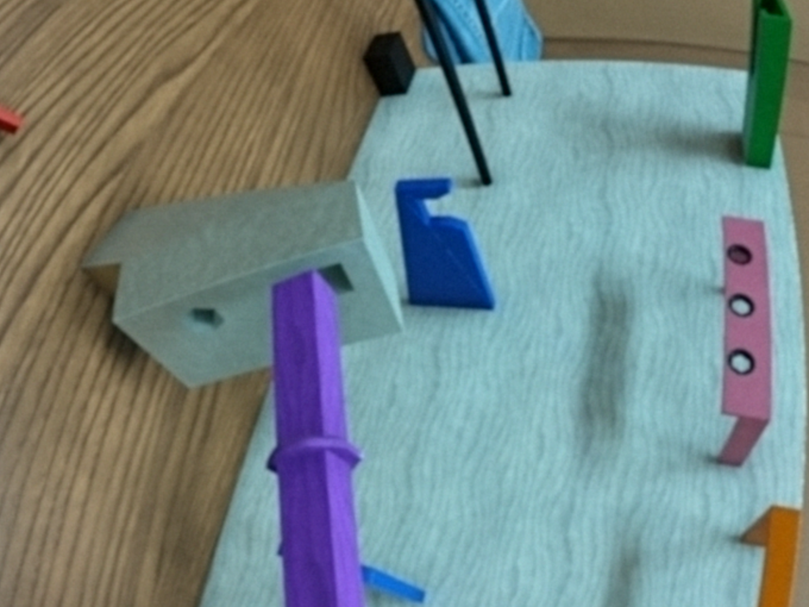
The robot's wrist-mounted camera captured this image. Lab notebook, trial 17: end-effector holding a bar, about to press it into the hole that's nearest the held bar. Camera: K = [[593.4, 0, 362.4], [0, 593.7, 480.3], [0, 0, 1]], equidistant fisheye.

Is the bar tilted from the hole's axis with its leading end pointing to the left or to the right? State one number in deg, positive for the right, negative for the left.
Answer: 0
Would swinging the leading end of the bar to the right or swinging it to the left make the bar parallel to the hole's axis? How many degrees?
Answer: 0 deg
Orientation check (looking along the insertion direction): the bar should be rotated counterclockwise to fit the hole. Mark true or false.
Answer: False
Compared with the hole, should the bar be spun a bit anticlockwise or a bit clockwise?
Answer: clockwise
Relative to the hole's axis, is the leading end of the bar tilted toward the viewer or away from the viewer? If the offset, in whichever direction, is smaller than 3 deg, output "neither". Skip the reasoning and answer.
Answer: neither
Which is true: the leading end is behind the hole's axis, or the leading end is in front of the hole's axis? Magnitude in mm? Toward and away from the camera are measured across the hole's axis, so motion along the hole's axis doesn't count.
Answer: in front, 10.5 mm
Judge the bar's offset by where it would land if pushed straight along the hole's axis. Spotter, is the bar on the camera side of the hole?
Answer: Yes
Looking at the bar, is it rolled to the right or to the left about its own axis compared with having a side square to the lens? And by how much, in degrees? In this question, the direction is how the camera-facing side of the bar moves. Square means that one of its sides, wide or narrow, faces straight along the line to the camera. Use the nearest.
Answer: left, 27 deg
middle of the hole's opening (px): (325, 283)
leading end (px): (303, 288)
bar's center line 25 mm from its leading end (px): (307, 359)
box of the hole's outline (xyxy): [294, 262, 355, 302]
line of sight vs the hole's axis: 49 deg
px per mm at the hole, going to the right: 3.1
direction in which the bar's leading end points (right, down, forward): [-0.09, -0.94, 0.34]
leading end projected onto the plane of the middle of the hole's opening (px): (302, 262)
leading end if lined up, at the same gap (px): (327, 308)
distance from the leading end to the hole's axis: 12.5 mm
